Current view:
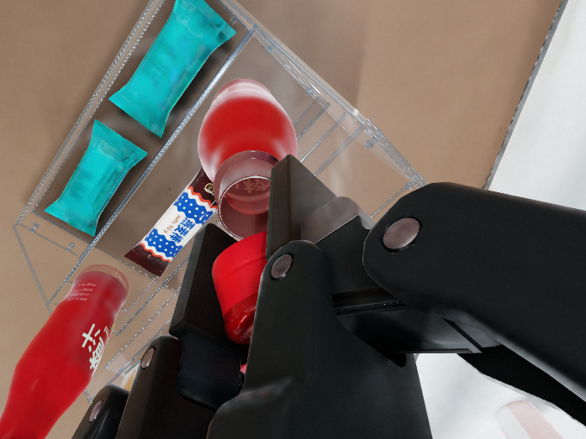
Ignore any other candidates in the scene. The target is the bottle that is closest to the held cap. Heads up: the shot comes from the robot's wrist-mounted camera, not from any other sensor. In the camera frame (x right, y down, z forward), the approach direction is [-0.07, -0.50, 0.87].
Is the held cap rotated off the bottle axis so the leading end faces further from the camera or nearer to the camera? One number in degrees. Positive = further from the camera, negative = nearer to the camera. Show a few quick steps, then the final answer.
Leading end at (262, 258)
10 mm back along its center line: (273, 292)
If it were straight, that would be at (265, 281)
The difference has a component of 15.0 px further from the camera
At about 3.13 px/mm, that's 15.0 / 3.13 = 4.8 mm
Its rear end leans asin(4.8 / 10) = 29° that way, so its leading end points nearer to the camera
Answer: -29
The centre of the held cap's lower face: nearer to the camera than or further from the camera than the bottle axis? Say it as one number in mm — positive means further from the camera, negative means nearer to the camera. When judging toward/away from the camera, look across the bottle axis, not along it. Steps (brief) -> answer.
Leading end at (262, 258), bottle at (254, 210)
Gap along the axis ≈ 21.4 mm
Pushed straight on, it lands at (257, 221)
Its miss has a component of 11.2 px further from the camera
Scale that way ≈ 2.75 px/mm
Offset = 11.2 / 2.75 = 4.1 mm
Answer: 4.1
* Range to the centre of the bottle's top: 10.3 cm
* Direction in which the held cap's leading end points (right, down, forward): [-0.28, -0.82, 0.50]
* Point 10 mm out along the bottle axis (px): (256, 225)
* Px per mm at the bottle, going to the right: 3.1
